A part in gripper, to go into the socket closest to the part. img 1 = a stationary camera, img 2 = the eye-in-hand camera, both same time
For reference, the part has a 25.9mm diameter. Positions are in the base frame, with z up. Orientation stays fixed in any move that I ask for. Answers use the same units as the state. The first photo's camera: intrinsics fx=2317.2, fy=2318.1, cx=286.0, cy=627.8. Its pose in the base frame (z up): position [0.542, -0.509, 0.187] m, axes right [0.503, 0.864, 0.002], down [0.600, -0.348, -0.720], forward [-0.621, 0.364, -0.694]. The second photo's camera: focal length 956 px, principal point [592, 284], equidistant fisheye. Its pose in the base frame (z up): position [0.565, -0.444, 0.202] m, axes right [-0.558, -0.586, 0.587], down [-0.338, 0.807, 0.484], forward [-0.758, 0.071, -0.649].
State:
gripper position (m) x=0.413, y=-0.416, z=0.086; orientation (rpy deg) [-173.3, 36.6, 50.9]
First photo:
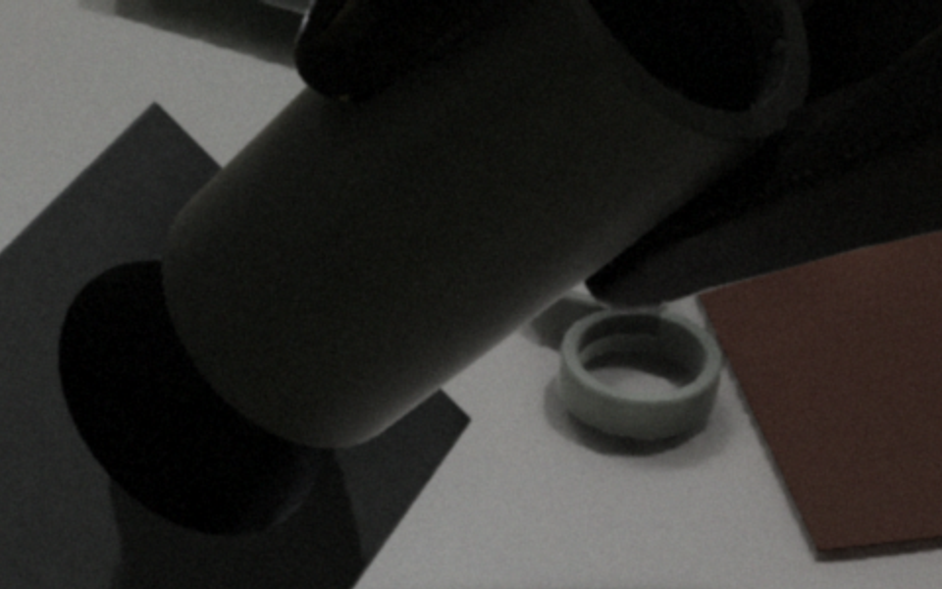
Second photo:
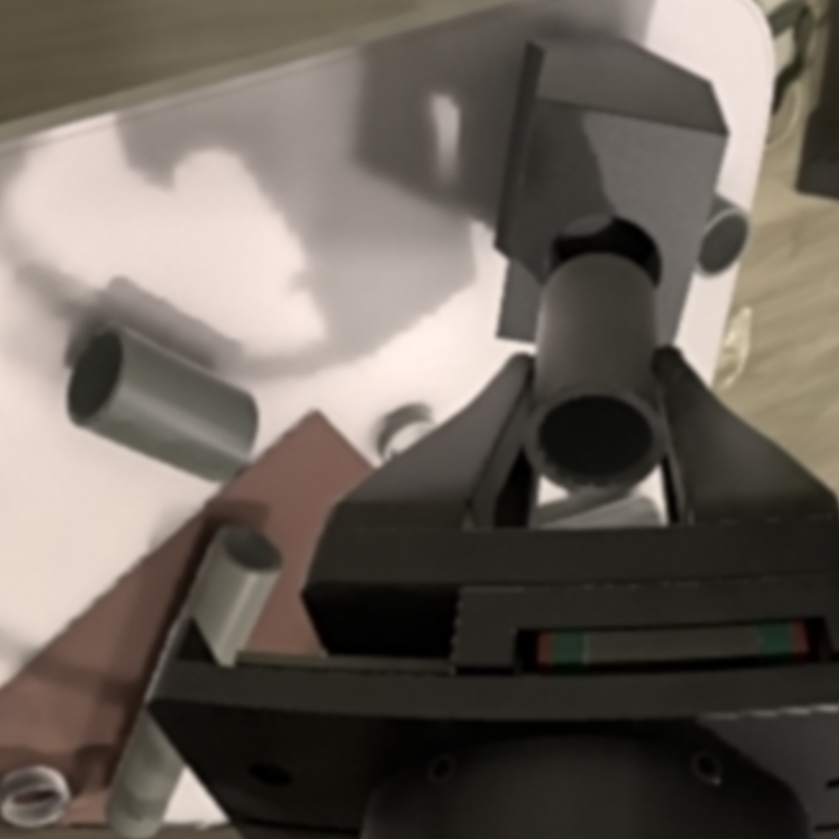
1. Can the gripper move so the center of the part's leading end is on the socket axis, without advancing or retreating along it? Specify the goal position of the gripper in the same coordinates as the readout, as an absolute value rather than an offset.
x=0.414, y=-0.418, z=0.086
